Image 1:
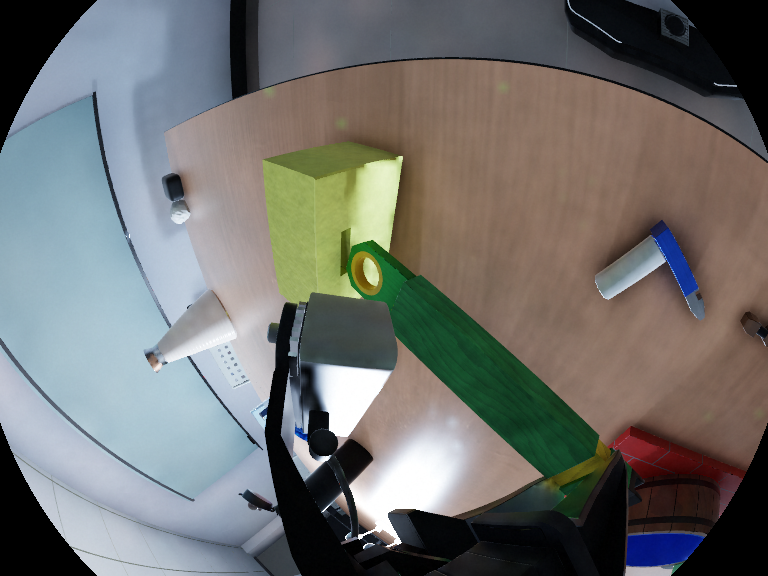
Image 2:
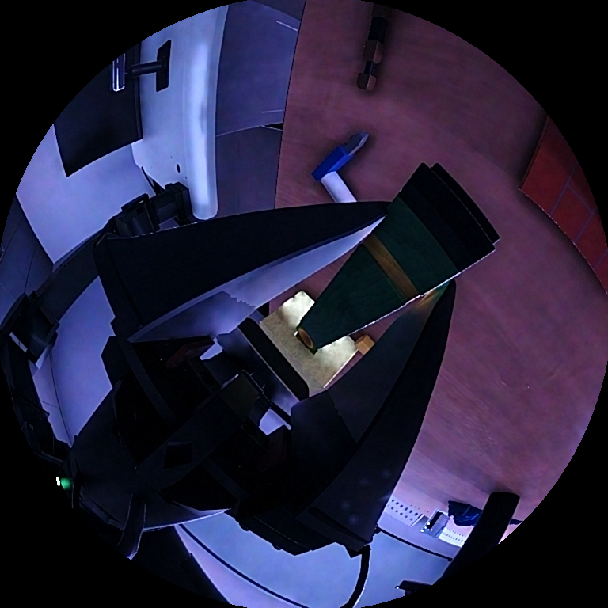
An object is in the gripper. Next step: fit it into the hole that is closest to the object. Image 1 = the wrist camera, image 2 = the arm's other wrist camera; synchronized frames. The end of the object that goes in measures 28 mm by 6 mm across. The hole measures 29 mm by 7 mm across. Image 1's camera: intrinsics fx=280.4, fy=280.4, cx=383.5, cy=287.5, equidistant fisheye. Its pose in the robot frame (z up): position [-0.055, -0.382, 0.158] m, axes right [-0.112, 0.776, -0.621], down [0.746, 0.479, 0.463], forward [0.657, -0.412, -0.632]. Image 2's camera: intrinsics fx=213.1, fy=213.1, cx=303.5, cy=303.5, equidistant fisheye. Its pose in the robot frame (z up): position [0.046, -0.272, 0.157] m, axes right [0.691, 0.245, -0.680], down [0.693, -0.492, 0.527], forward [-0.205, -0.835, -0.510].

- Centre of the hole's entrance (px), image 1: (345, 252)
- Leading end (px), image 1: (352, 256)
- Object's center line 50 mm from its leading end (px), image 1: (423, 320)
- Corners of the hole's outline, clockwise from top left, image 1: (341, 231), (350, 227), (348, 271), (340, 276)
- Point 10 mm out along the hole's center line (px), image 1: (358, 260)
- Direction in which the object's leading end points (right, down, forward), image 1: [-0.67, -0.62, 0.42]
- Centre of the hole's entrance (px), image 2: (306, 342)
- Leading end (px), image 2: (304, 339)
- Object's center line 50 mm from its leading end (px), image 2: (320, 327)
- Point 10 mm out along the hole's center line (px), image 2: (308, 339)
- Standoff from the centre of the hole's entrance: 7 mm
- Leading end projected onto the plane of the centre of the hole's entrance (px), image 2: (303, 341)
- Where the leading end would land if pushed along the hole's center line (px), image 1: (343, 250)
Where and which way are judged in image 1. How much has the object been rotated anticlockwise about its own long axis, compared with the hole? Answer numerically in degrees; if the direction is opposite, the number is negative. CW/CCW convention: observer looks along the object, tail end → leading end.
-8
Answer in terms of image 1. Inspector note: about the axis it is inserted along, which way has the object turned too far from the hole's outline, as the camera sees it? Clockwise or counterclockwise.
clockwise
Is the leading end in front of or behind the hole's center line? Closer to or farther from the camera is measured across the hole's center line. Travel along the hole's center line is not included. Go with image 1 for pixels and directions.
In front
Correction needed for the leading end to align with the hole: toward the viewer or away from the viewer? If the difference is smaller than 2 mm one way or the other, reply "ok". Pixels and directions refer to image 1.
Away
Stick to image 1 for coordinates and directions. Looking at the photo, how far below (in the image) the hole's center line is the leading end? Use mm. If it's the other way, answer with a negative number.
-1
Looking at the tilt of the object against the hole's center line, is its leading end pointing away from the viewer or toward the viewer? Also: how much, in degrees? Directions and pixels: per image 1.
Away, 1 degree
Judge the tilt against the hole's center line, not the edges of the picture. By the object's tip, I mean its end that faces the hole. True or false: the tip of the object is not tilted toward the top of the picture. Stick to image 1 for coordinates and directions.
False
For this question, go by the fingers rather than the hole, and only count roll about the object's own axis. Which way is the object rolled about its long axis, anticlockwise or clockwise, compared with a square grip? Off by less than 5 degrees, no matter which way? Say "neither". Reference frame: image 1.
Clockwise
